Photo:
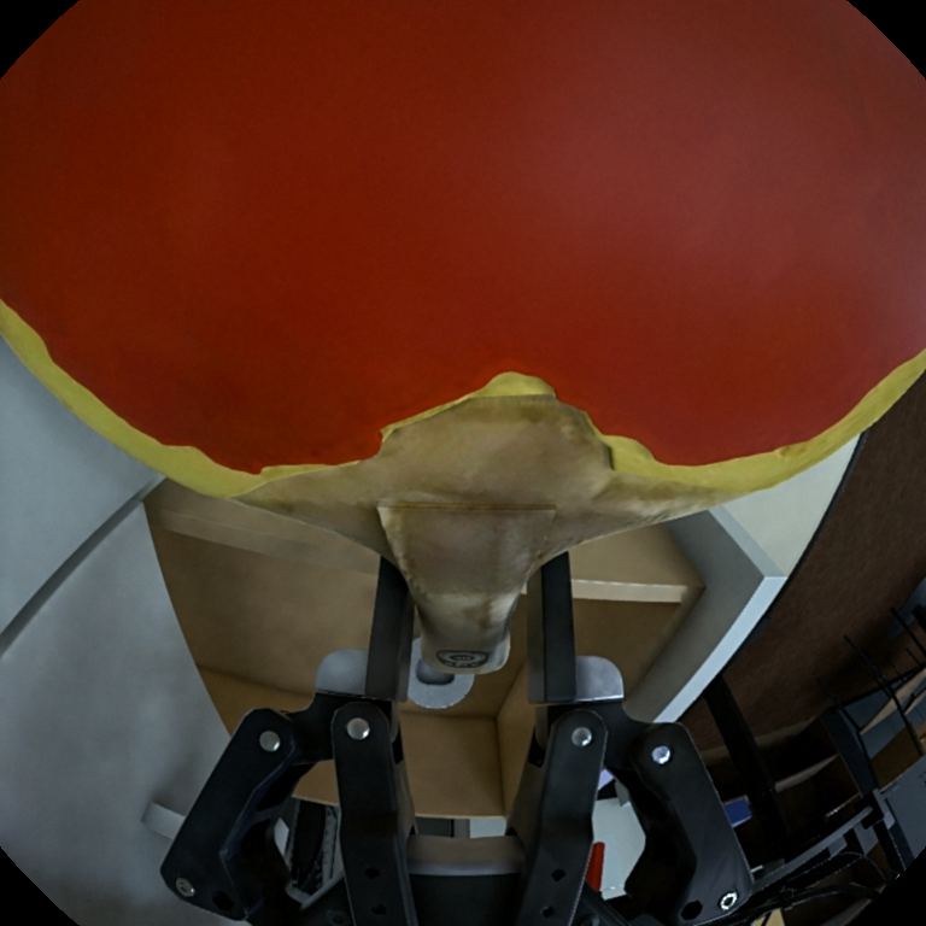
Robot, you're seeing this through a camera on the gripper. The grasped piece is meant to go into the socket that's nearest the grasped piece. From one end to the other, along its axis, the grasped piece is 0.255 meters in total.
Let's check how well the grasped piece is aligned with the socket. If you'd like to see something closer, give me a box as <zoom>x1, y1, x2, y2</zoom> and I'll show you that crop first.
<zoom>350, 430, 640, 720</zoom>
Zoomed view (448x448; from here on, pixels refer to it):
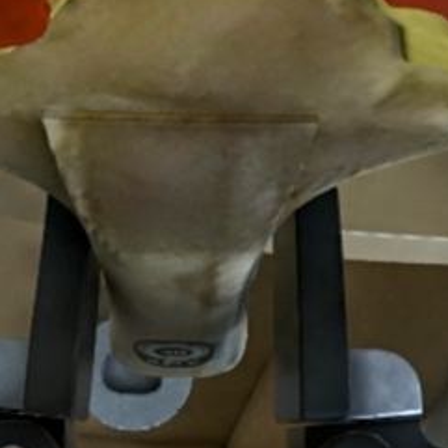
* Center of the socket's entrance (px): (132, 372)
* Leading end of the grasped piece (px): (178, 329)
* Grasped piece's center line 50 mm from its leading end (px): (186, 262)
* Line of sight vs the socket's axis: 3°
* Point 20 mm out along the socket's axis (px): (134, 371)
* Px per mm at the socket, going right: 1.8
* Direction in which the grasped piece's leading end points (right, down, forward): [-0.02, 0.62, 0.78]
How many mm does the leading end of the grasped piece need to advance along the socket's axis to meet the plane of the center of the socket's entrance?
Unclear when looking along the axis: roughly 188 to 225 mm. A look from the side would settle it.
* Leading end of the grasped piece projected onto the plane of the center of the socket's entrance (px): (137, 360)
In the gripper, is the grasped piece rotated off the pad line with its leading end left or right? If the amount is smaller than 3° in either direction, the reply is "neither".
neither
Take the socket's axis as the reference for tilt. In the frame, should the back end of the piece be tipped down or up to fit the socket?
down
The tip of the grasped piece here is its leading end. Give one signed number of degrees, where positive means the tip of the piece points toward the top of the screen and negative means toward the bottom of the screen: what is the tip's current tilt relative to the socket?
-9
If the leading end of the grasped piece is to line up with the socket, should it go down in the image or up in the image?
Down
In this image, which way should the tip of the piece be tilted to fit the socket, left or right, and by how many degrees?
Left, 5 degrees
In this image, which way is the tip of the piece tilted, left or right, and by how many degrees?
Right, 5 degrees
